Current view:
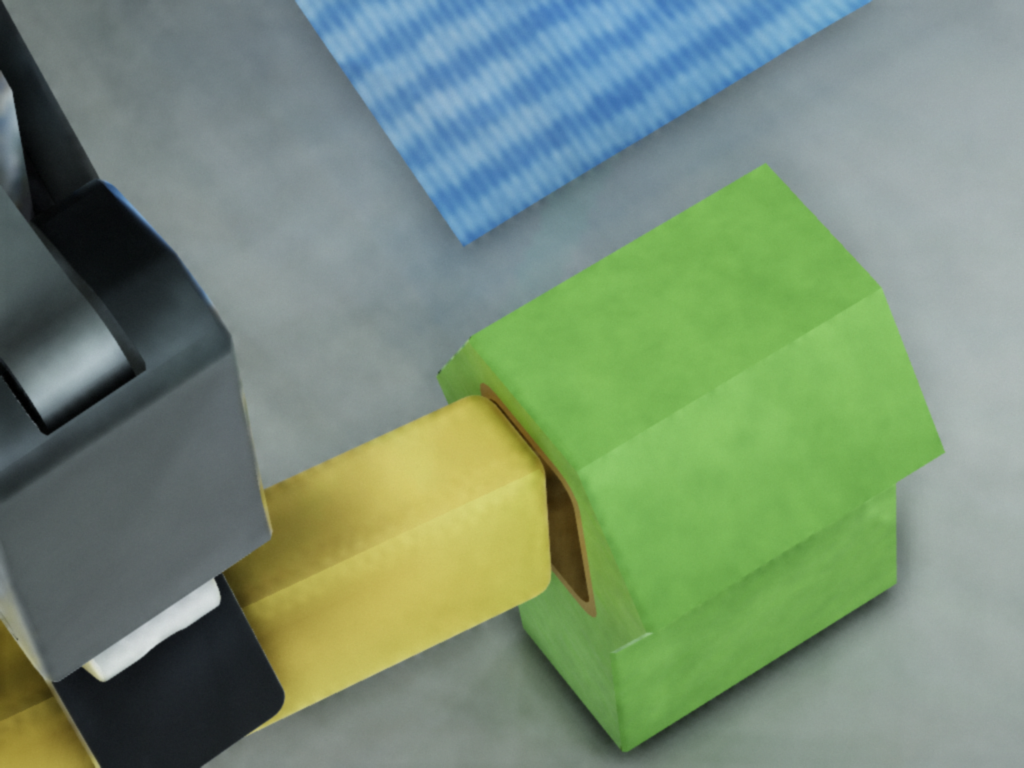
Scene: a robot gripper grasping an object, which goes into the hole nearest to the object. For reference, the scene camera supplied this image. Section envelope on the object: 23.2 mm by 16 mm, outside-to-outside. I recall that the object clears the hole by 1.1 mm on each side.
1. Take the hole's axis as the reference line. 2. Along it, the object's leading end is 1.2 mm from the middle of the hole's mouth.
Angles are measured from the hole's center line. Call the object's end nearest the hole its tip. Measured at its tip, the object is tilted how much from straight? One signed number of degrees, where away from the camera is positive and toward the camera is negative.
+5°
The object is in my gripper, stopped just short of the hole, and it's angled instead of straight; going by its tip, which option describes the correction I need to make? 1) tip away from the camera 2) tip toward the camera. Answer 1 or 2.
2
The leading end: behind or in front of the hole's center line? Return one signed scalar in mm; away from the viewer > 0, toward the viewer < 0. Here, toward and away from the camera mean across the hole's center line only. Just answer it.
-2.0
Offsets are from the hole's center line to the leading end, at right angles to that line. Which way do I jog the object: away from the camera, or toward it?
away
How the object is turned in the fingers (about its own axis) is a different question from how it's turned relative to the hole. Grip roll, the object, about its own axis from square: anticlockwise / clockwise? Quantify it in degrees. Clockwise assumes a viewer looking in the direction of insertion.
clockwise, 11°
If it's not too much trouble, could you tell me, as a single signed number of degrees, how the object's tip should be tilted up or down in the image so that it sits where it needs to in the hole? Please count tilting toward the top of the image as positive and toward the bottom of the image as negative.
+6°
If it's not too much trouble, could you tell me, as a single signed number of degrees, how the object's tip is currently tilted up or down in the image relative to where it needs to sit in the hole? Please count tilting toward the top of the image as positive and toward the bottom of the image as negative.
-6°
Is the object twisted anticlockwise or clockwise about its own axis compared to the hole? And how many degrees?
anticlockwise, 5°
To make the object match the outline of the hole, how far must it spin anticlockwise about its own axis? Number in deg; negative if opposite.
-5
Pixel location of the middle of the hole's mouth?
(538, 501)
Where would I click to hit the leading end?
(523, 487)
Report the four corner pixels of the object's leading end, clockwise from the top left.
(485, 382), (552, 462), (559, 590), (495, 510)
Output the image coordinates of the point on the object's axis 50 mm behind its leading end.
(141, 666)
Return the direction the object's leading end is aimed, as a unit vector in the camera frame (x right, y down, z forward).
[0.86, -0.40, 0.32]
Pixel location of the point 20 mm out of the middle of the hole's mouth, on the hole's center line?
(395, 588)
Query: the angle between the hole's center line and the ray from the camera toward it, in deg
76°
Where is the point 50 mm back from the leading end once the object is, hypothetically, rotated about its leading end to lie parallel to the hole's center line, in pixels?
(156, 707)
